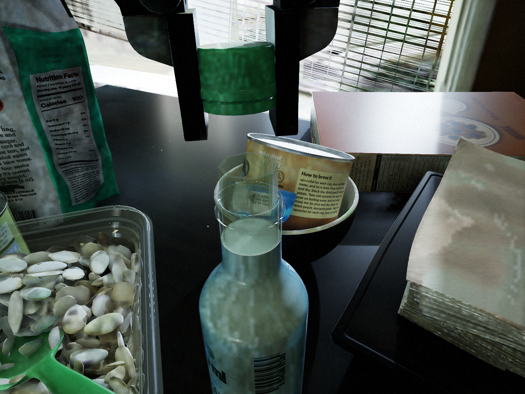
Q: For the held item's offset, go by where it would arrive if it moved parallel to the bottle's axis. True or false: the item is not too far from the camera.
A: False

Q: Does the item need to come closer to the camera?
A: Yes.

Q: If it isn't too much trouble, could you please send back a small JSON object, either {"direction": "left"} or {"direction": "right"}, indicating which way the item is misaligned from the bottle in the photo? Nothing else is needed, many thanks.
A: {"direction": "left"}

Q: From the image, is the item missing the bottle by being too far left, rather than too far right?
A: Yes

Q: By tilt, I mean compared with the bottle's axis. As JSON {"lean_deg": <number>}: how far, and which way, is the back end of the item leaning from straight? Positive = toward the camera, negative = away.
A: {"lean_deg": -6}
